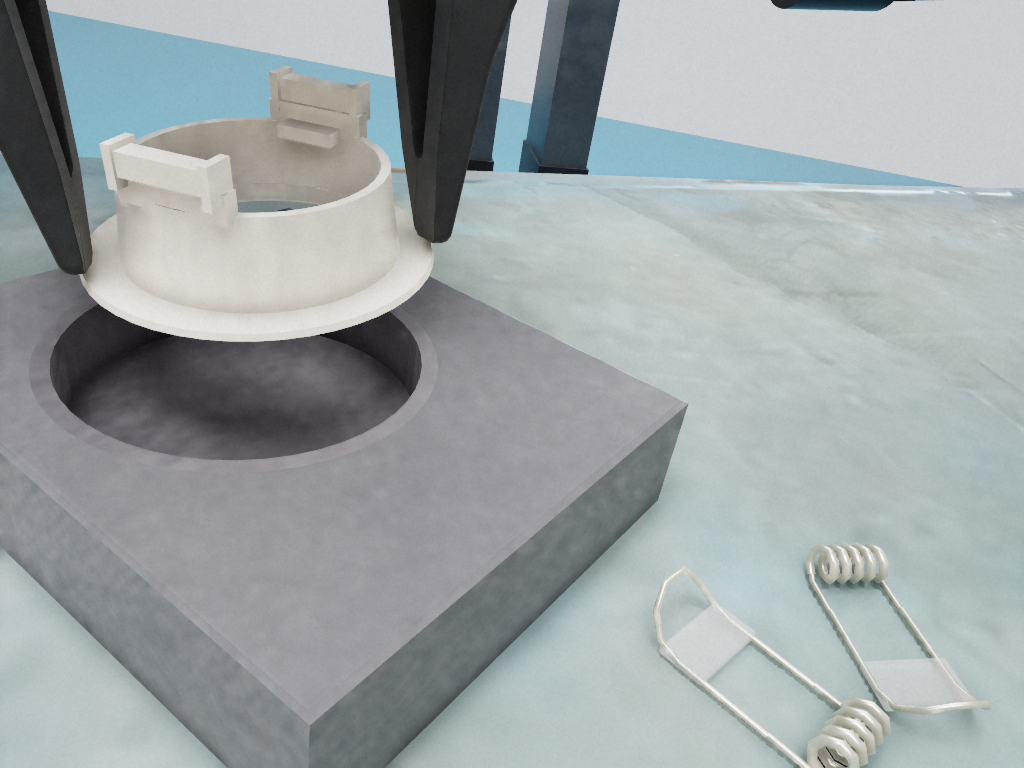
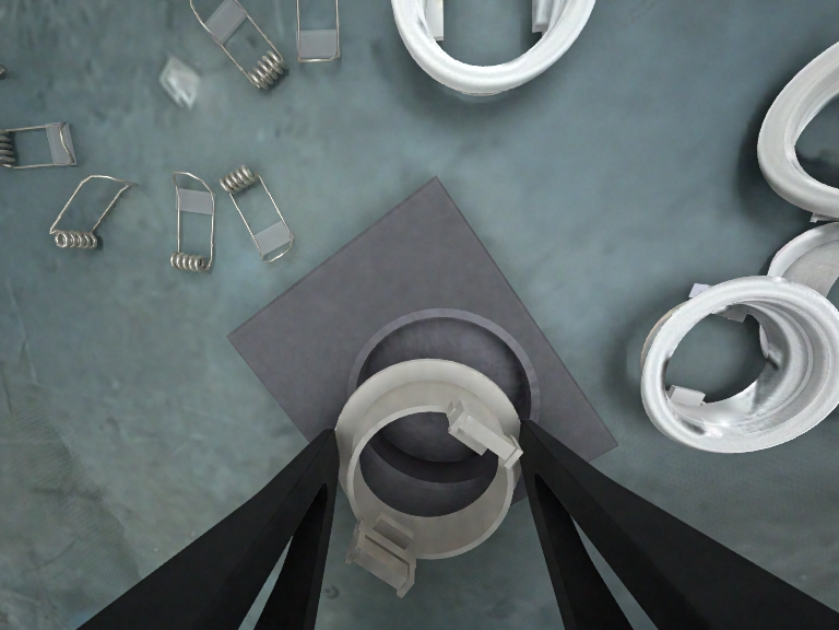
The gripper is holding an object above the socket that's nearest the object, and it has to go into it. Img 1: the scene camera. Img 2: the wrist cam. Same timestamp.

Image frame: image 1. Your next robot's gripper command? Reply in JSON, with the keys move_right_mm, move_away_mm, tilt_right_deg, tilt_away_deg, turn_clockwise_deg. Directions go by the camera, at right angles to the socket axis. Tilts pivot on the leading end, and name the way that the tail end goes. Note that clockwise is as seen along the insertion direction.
{"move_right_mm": -3.5, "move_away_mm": -9.8, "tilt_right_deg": 4, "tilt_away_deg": 2, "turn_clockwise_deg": 0}
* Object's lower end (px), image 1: [265, 255]
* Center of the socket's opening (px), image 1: [247, 350]
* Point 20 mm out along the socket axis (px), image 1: [244, 250]
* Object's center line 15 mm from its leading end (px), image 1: [258, 177]
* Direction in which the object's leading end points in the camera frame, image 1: [-0.09, 0.81, 0.58]
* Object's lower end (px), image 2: [428, 449]
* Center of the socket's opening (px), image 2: [441, 403]
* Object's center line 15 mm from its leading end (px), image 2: [430, 478]
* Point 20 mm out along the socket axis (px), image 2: [441, 431]
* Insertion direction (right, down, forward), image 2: [0.07, -0.16, 0.98]
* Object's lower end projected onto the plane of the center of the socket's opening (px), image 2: [430, 427]
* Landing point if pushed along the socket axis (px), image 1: [266, 323]

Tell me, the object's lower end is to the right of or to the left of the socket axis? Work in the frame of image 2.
Left
